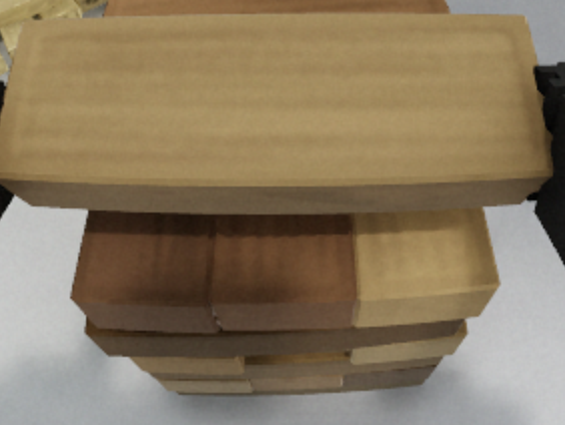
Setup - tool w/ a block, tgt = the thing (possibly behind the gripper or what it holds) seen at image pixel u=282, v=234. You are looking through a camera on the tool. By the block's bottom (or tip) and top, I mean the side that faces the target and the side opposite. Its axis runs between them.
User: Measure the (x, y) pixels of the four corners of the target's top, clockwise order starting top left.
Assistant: (214, 177), (348, 171), (360, 298), (206, 303)
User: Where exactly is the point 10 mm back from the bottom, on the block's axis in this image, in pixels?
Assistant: (272, 103)
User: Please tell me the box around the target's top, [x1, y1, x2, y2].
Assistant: [206, 171, 360, 303]
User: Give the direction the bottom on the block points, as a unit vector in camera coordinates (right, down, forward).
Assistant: [0.03, 0.48, 0.88]
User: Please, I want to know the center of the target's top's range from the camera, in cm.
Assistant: 8.9 cm
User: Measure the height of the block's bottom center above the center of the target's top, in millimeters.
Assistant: 19.0 mm
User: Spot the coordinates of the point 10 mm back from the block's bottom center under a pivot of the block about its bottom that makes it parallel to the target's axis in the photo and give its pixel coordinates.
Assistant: (268, 83)
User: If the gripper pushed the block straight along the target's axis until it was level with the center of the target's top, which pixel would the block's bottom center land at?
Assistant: (281, 209)
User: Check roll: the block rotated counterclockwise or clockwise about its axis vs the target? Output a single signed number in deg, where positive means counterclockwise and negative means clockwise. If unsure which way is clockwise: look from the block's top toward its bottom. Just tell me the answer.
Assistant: -1
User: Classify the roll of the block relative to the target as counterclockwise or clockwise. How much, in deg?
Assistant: clockwise, 1 deg
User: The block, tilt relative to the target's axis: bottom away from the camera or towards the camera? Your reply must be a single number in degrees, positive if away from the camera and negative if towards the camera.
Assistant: 17
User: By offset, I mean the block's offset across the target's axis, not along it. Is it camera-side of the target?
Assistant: No.
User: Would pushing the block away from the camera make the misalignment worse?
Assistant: Yes
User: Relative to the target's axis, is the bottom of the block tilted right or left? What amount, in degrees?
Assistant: left, 1 deg
